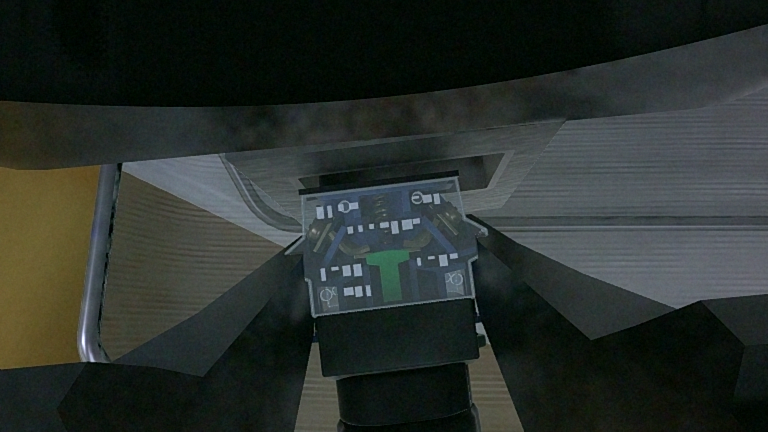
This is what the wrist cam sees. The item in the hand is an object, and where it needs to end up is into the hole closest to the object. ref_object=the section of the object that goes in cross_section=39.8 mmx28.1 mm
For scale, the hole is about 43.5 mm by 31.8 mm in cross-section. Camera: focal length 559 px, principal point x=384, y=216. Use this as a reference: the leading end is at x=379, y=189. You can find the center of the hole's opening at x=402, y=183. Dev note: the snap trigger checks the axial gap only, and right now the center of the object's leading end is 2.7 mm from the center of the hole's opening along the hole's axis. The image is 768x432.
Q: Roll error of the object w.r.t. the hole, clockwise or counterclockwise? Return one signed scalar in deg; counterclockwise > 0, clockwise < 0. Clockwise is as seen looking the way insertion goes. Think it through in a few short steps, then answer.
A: Across its leading end, its midline runs from x=308, y=198 to x=450, y=180
Matched to the hole, that would run from x=309, y=198 to x=451, y=180
So it's rolled about 2° clockwise
=> -2
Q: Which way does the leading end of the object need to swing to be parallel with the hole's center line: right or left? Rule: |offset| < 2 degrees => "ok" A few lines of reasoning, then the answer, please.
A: Leading end at x=379, y=189
50 mm back along its center line: x=407, y=421
If it were straight, that would be at x=406, y=427
The difference has a component of 1.4 px right
At about 4.82 px/mm, that's 1.4 / 4.82 = 0.3 mm
Its rear end leans asin(0.3 / 50) = 0° that way
=> ok
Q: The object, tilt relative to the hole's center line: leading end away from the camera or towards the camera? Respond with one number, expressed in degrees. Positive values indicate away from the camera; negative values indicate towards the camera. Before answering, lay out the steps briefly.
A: Leading end at x=379, y=189
50 mm back along its center line: x=407, y=421
If it were straight, that would be at x=406, y=427
The difference has a component of 4.3 px away from the camera
At about 0.86 px/mm, that's 4.3 / 0.86 = 5.0 mm
Its rear end leans asin(5.0 / 50) = 6° that way, so its leading end points towards the camera
=> -6
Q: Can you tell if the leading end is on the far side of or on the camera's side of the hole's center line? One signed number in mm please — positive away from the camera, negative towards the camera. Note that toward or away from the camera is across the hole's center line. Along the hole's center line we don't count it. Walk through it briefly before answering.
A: Leading end at x=379, y=189, hole at x=402, y=183
Gap along the axis ≈ 2.7 mm
Pushed straight in, it lands at x=378, y=177
Its miss has a component of 9.0 px towards the camera
Scale that way ≈ 1.1 px/mm
Offset = 9.0 / 1.1 = 8.2 mm
=> -8.2
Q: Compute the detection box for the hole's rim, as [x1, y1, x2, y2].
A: [297, 152, 505, 208]
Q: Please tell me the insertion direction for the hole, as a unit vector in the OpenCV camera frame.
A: [-0.11, -0.98, 0.19]
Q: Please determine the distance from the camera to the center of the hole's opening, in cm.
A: 13.2 cm
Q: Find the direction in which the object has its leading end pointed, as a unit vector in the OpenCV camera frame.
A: [-0.12, -0.99, 0.09]
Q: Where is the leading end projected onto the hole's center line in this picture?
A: x=403, y=195
